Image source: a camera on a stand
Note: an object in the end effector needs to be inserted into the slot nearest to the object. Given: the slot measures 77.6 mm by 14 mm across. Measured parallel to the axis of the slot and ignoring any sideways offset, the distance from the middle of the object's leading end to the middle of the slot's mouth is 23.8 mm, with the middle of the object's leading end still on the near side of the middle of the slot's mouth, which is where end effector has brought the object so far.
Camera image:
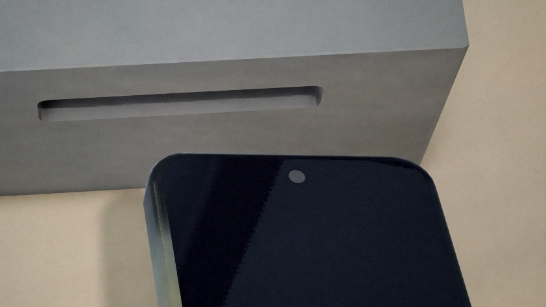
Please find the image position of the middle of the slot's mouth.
(180, 103)
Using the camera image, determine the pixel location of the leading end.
(285, 166)
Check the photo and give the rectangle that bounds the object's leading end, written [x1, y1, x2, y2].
[155, 148, 412, 183]
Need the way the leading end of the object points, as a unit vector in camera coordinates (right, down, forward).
[-0.14, -0.74, 0.65]
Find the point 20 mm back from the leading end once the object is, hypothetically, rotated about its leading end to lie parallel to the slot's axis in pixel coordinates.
(292, 238)
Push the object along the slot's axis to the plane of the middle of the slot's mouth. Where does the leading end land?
(276, 85)
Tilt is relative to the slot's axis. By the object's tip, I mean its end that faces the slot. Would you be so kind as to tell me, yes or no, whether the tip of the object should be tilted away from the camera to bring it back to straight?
No
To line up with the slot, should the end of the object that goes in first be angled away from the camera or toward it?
toward
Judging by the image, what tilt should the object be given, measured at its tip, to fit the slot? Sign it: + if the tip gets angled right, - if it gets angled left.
4°
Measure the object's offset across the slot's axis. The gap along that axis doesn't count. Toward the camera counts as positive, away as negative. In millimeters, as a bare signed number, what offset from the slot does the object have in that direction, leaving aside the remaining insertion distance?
6
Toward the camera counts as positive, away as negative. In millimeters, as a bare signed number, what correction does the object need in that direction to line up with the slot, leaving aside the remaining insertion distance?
-6
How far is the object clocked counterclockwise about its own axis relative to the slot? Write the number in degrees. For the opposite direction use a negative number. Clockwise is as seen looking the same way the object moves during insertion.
-10
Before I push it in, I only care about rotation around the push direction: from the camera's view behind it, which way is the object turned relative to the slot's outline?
Clockwise
